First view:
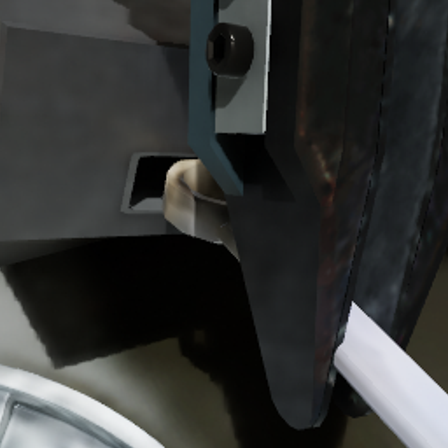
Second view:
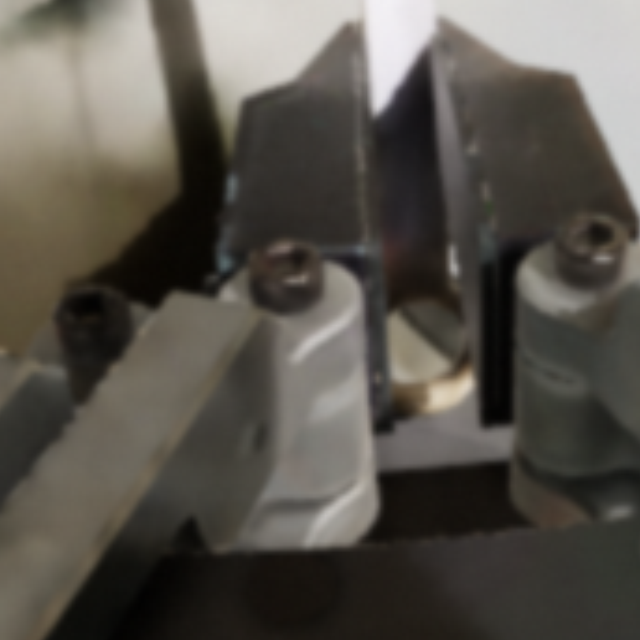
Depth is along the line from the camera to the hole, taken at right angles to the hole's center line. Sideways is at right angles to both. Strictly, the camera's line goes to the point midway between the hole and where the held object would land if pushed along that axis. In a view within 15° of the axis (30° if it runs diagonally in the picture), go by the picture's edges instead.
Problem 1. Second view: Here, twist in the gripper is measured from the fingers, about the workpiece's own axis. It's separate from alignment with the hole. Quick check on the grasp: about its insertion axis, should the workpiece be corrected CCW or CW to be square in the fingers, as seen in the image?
CW
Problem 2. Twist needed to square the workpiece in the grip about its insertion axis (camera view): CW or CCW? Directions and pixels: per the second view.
CW
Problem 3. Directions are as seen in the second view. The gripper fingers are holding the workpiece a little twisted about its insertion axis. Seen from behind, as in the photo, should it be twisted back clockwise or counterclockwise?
Clockwise
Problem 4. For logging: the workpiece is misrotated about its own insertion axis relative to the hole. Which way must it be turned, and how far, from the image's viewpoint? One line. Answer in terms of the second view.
clockwise 3 degrees
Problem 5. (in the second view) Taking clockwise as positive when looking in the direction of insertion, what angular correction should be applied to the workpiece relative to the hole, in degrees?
3°
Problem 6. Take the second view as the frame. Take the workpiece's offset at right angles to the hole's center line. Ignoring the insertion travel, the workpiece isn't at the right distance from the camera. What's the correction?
Move it farther from the camera.
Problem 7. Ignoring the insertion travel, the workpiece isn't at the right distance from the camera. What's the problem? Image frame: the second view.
It's too close to the camera.
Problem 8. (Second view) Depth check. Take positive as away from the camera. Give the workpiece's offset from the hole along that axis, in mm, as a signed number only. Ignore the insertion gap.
-1.9
